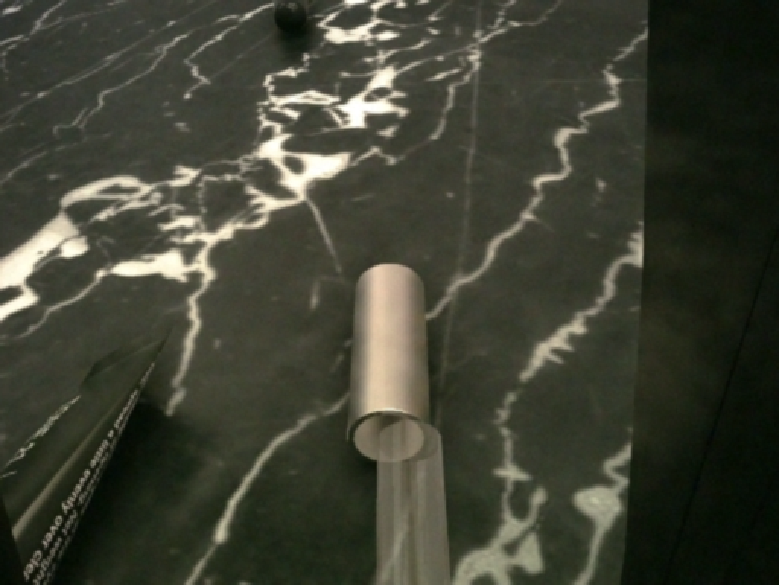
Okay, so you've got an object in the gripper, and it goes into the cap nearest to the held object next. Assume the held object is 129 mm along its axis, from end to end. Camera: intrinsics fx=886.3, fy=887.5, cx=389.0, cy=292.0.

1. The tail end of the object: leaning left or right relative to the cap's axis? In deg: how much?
right, 1°

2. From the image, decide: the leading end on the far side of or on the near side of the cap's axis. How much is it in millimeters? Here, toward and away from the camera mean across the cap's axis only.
near side, 3 mm

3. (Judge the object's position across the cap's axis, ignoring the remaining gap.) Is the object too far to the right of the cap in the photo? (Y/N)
Y

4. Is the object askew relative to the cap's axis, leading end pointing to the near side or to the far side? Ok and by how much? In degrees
near side, 1°

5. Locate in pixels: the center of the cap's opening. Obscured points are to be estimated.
x=388, y=438

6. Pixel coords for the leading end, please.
x=409, y=441

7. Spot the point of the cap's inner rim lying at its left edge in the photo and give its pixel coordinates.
x=353, y=438

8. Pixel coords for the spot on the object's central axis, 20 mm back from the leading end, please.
x=412, y=548

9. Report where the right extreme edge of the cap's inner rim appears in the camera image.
x=424, y=438

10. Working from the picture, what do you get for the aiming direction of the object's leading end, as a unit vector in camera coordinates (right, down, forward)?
[0.00, -0.66, 0.76]

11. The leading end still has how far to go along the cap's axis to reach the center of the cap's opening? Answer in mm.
3 mm

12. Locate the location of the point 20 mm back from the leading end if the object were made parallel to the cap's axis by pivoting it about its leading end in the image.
x=411, y=546

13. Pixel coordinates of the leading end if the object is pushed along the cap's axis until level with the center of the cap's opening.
x=409, y=428
